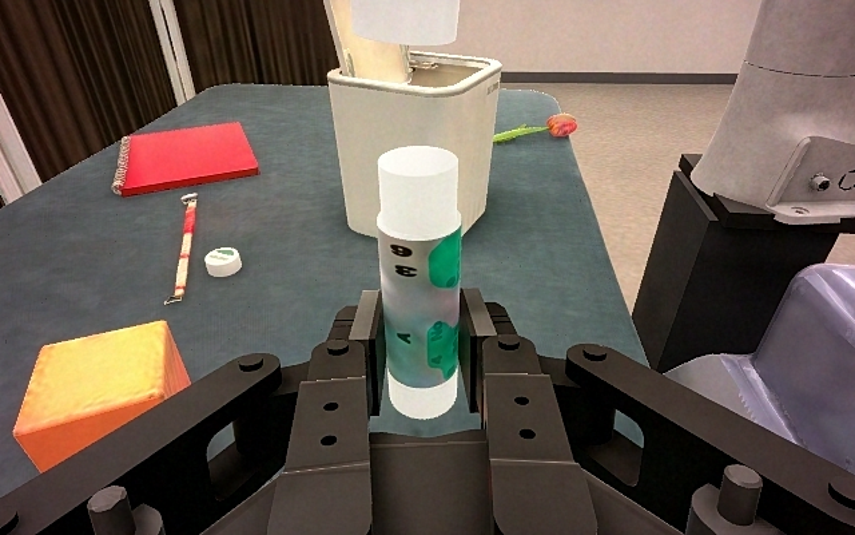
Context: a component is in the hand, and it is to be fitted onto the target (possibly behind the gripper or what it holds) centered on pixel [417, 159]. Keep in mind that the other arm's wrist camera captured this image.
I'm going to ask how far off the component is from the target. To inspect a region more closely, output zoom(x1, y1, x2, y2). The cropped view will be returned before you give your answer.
zoom(290, 0, 560, 270)
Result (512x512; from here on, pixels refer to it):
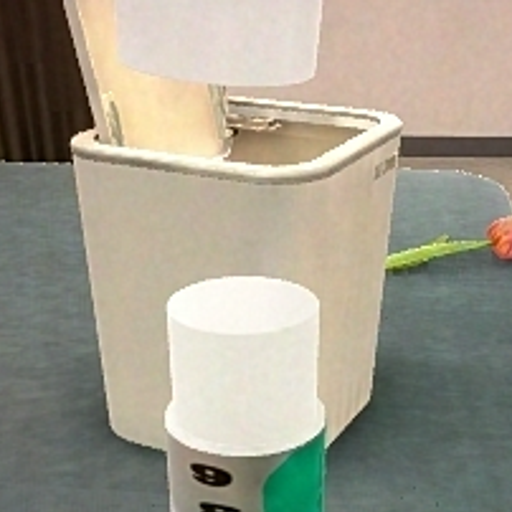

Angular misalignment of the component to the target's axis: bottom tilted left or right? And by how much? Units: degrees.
left, 5°

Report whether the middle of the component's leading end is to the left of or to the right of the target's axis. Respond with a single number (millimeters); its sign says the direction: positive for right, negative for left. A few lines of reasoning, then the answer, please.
Bottom at (216, 65), target at (242, 302)
Gap along the axis ≈ 28.3 mm
Pushed straight on, it lands at (222, 293)
Its miss has a component of 20.1 px left
Scale that way ≈ 7.47 px/mm
Offset = 20.1 / 7.47 = 2.7 mm
So: -2.7

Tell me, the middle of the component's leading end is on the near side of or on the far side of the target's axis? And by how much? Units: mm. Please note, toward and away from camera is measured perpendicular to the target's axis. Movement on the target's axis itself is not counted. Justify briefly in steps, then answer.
Bottom at (216, 65), target at (242, 302)
Gap along the axis ≈ 28.3 mm
Pushed straight on, it lands at (222, 293)
Its miss has a component of 8.9 px to the far side
Scale that way ≈ 2.84 px/mm
Offset = 8.9 / 2.84 = 3.1 mm
So: far side, 3.1 mm

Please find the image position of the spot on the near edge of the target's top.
(244, 333)

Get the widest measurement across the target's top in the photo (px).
153 px

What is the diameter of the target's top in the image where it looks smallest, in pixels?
59 px

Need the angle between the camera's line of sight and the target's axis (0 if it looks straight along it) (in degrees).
68°
